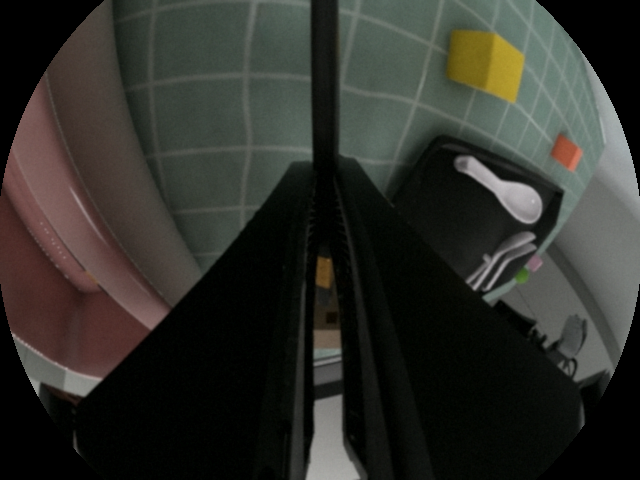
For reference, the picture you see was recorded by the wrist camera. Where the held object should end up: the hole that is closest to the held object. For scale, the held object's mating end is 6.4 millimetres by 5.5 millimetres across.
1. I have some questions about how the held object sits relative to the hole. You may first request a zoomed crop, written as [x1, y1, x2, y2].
[280, 250, 380, 350]
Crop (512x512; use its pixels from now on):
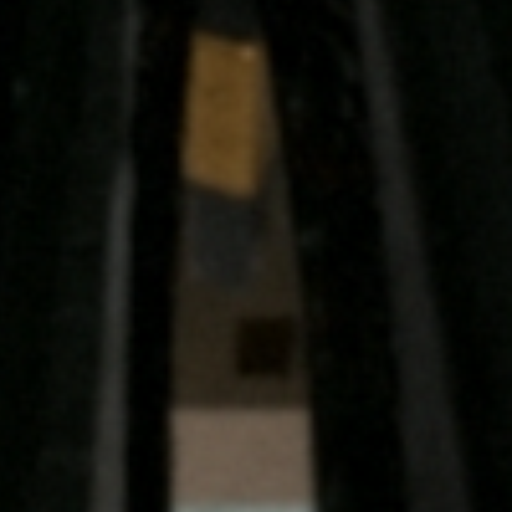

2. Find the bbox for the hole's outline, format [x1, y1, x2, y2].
[233, 315, 299, 381]

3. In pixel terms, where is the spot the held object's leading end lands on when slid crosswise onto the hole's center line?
(273, 263)

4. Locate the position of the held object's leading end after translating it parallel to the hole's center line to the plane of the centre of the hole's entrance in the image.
(229, 345)

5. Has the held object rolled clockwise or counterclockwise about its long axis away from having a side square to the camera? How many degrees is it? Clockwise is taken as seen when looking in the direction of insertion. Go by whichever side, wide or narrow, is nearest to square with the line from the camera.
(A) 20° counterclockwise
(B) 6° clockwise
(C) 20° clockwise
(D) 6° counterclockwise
C

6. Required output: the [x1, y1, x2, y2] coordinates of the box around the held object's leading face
[190, 223, 271, 299]

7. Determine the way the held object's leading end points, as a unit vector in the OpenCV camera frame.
[0.01, 0.69, 0.73]

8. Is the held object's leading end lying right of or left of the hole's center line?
left

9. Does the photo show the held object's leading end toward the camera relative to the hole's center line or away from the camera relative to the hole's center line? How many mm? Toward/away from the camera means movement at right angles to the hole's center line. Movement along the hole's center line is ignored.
0.0 mm

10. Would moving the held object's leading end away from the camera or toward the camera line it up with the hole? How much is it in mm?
0.0 mm

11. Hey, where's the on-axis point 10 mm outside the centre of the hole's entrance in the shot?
(270, 305)

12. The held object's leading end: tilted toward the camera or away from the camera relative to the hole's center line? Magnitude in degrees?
away, 2°

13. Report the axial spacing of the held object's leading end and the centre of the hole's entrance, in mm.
18.5 mm

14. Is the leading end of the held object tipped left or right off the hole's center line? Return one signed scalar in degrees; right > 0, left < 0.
0

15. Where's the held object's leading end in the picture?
(231, 261)

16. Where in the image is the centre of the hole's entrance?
(266, 348)

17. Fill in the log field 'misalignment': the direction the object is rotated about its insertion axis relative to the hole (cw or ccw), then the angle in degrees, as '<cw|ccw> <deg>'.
cw 21

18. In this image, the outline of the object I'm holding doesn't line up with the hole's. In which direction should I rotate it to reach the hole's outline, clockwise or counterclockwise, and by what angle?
Counterclockwise, 21°.

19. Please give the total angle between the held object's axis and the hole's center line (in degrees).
2°
